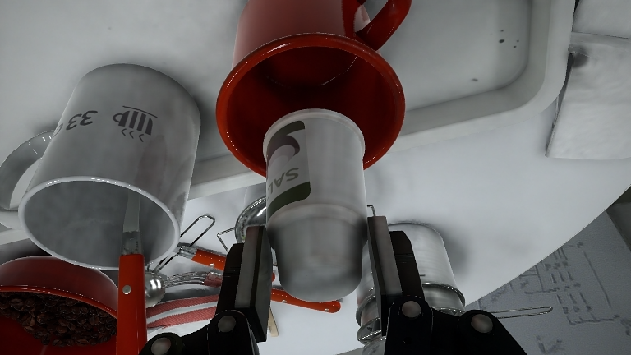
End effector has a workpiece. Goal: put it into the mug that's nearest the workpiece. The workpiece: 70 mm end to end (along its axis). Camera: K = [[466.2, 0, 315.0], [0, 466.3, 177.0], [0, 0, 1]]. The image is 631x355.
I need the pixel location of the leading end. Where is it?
[313, 146]
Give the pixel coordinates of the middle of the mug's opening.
[311, 122]
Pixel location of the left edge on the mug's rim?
[227, 130]
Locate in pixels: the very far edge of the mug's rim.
[317, 181]
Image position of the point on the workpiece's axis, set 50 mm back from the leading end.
[318, 239]
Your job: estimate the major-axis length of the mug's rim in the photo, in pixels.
170 px
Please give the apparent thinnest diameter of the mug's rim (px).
134 px
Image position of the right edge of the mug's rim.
[396, 115]
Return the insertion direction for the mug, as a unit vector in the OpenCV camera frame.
[-0.06, -0.71, 0.70]
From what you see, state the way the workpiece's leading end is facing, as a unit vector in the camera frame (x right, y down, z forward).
[-0.04, -0.74, 0.67]
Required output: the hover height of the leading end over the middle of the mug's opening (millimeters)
21.4 mm
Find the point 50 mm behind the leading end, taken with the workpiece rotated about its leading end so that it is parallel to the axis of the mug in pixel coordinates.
[322, 236]
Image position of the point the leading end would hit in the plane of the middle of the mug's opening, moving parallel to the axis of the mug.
[311, 117]
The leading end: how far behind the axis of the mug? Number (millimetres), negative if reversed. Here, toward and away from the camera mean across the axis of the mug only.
-3.6
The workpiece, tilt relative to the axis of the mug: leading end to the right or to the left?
right
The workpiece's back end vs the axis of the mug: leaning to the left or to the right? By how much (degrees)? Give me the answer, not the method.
left, 2 deg
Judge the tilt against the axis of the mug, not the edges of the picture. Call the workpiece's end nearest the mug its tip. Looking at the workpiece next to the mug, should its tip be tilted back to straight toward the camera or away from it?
Its tip should be tilted back away from the camera.
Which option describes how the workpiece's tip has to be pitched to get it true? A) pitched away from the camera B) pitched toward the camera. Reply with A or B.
A
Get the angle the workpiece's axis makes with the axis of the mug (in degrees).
3 deg
